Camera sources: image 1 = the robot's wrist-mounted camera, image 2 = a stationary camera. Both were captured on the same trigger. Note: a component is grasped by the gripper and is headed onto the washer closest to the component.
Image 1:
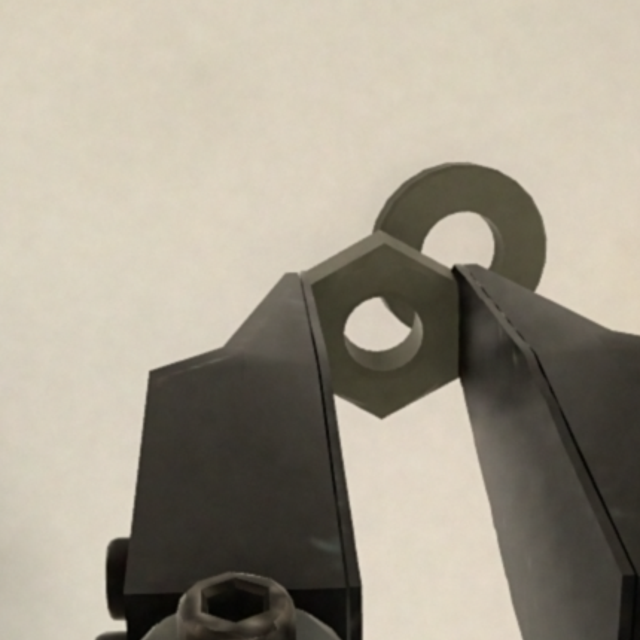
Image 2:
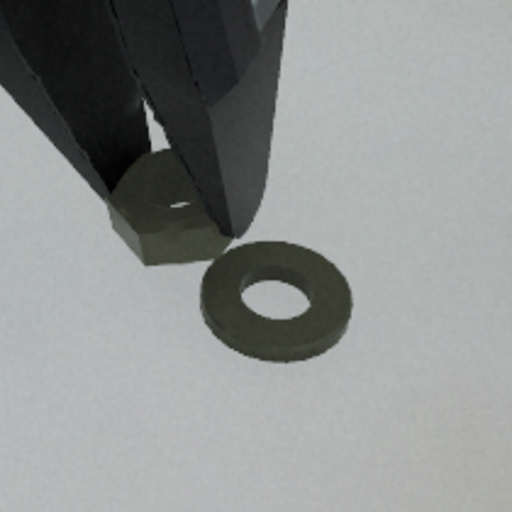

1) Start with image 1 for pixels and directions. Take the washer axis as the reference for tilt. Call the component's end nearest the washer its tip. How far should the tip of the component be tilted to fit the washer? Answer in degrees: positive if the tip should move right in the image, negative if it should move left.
-12°
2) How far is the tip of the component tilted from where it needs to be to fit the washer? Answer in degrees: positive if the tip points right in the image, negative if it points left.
+12°
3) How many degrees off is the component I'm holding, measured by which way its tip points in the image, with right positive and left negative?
12°
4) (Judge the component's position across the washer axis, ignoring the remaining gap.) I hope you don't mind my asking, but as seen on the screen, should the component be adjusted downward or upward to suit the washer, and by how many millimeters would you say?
Upward, 4 mm
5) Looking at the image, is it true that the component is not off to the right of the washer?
Yes
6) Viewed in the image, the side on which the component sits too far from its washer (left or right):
Left
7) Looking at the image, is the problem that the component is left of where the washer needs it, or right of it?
It's left of it.
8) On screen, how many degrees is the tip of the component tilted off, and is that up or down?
4°, up
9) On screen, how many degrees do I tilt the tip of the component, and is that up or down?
4°, down
